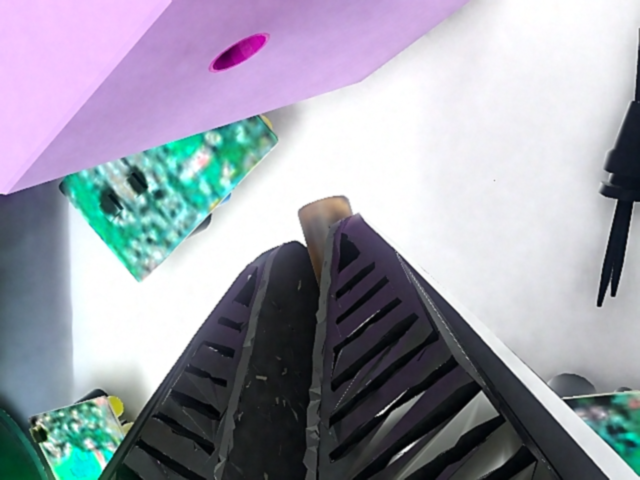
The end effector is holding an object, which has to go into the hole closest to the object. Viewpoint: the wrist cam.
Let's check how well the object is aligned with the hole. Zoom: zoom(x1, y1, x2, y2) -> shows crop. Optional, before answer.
zoom(200, 20, 490, 310)
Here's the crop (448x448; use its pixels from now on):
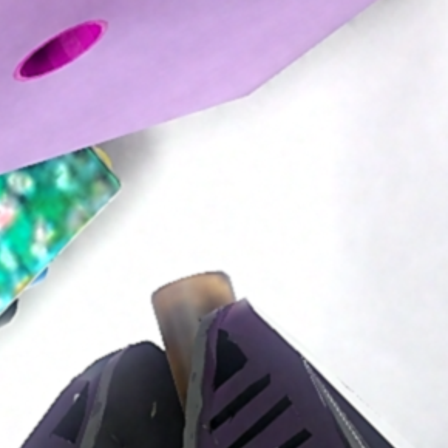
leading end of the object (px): (188, 284)
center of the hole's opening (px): (60, 51)
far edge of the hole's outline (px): (67, 62)
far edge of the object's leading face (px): (191, 292)
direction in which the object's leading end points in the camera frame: [-0.28, -0.95, 0.16]

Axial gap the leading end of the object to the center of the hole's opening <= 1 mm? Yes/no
no
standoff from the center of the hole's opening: 21 mm
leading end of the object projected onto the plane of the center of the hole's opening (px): (59, 61)

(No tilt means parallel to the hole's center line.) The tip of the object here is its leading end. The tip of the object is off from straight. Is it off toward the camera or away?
away

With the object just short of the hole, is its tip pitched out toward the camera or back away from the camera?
Back away from the camera

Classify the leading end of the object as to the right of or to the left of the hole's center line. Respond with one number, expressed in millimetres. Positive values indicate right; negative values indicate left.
-1

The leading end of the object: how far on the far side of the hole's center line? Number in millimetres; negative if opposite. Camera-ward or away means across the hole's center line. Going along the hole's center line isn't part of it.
2

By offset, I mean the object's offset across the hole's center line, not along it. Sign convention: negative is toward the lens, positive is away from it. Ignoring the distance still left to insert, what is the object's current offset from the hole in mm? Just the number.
2

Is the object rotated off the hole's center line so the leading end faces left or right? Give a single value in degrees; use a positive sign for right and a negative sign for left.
12.9

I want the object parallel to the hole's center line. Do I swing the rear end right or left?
right
